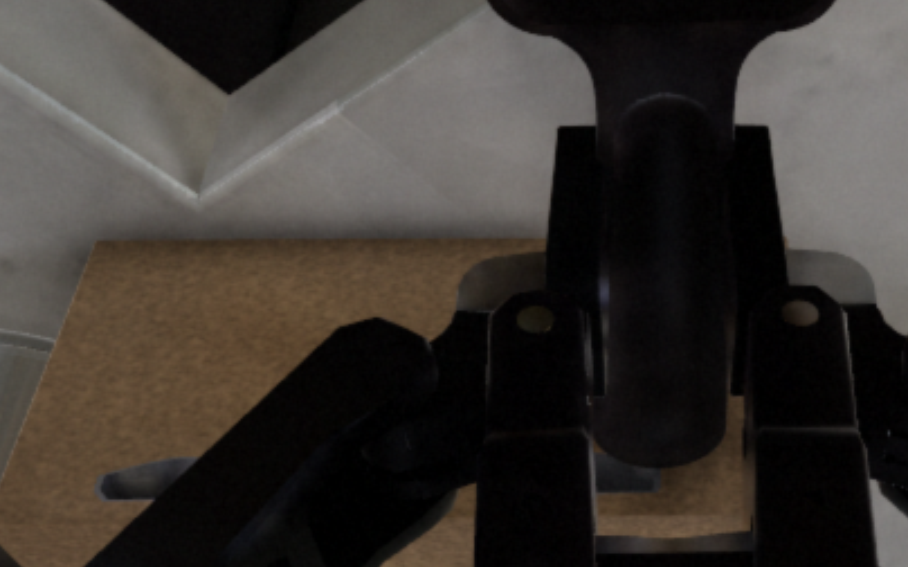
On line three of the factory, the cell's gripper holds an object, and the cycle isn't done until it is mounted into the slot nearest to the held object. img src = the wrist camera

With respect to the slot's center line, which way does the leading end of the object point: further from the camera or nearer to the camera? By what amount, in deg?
Nearer, 8.1 deg
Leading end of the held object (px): (659, 463)
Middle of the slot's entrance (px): (581, 472)
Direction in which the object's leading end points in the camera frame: [-0.02, 0.71, 0.70]
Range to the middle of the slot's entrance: 22.4 cm
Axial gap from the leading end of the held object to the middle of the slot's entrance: 2.2 mm
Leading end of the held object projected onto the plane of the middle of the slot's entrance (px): (659, 469)
